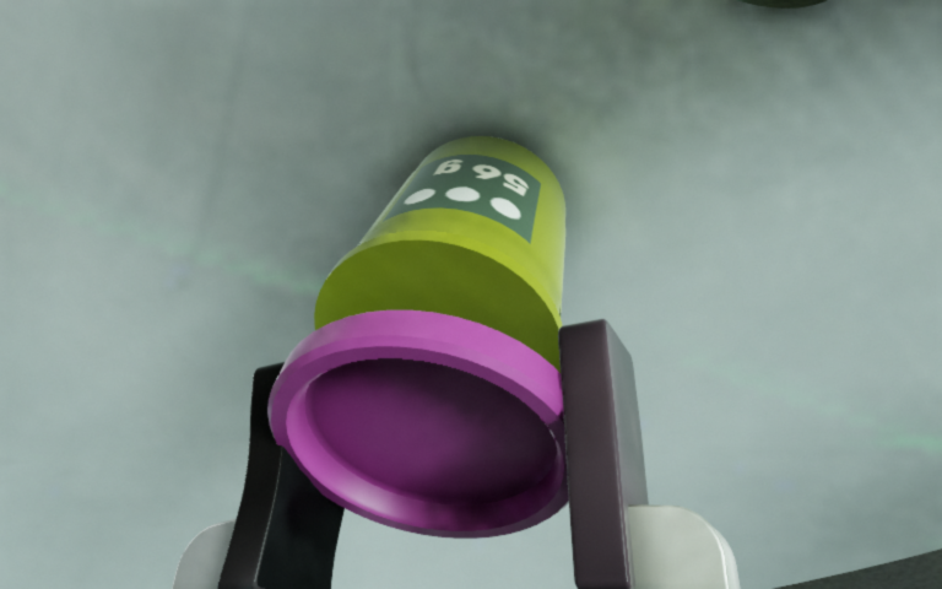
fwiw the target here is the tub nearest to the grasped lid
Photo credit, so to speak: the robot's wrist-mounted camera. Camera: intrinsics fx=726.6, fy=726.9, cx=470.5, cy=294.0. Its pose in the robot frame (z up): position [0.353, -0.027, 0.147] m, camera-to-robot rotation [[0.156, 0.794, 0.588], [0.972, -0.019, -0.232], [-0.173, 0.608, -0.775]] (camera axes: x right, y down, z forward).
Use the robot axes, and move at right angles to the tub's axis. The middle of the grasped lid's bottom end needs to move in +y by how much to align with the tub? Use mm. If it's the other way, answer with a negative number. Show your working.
Move right ≈ -3.2 mm, along [0.39, 0.92, 0.00]
Move away from the camera ≈ 2.6 mm, along [0.92, -0.39, 0.00]
y: -3.2 × 0.92 + 2.6 × -0.39 = -4.0 mm
Final answer: -4.0

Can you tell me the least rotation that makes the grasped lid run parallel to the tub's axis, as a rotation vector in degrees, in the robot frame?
[0, -4, 0]

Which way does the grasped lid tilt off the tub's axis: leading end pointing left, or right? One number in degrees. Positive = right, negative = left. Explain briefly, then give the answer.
Leading end at (432, 422)
10 mm back along its center line: (419, 475)
If it were straight, that would be at (417, 471)
The difference has a component of 2.3 px right
At about 6.64 px/mm, that's 2.3 / 6.64 = 0.3 mm
Its back end leans asin(0.3 / 10) = 2° that way, so its leading end points left
Final answer: -2

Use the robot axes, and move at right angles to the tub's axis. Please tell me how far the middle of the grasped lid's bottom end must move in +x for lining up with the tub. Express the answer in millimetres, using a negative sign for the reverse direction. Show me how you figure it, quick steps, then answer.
Move right ≈ -3.2 mm, along [0.39, 0.92, 0.00]
Move away from the camera ≈ 2.6 mm, along [0.92, -0.39, 0.00]
x: -3.2 × 0.39 + 2.6 × 0.92 = 1.1 mm
Final answer: +1.1

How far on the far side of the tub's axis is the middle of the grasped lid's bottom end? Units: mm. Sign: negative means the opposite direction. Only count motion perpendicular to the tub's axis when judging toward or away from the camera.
-2.6

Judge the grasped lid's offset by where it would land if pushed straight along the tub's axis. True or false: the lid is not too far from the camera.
True

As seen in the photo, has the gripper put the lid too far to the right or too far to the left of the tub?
It has put it too far to the right.

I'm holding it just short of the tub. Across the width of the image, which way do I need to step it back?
To the left.

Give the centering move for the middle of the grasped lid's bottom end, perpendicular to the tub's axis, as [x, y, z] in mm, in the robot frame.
[1.2, -3.9, 0.0]

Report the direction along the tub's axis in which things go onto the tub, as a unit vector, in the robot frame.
[0.00, 0.00, -1.00]

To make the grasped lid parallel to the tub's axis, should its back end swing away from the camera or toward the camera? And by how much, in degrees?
4° toward

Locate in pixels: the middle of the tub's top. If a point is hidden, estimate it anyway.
(436, 346)

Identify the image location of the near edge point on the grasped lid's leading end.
(466, 316)

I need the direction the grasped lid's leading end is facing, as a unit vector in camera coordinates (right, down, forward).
[0.16, -0.67, 0.73]

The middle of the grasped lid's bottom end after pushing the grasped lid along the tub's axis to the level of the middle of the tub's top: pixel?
(455, 341)
